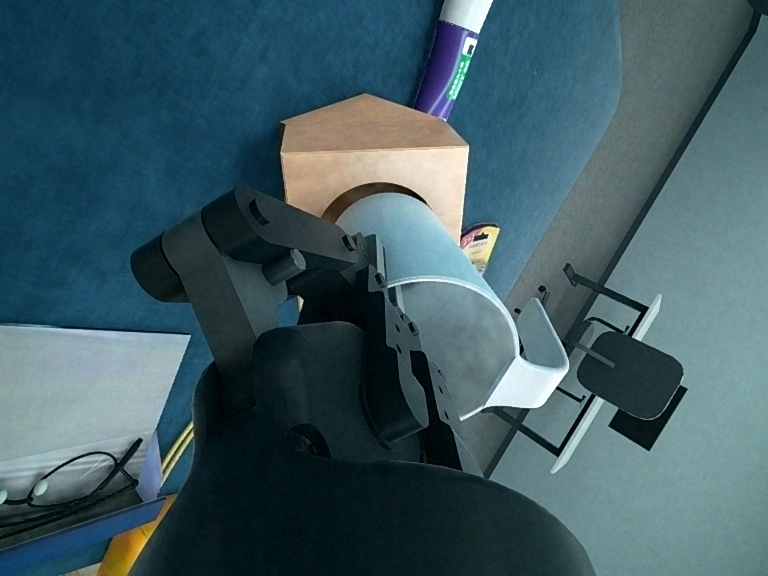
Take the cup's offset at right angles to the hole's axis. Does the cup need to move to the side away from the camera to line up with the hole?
No
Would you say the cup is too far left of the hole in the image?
No
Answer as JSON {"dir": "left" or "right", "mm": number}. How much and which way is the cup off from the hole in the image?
{"dir": "right", "mm": 4}
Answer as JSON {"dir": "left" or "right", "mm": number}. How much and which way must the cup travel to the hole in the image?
{"dir": "left", "mm": 4}
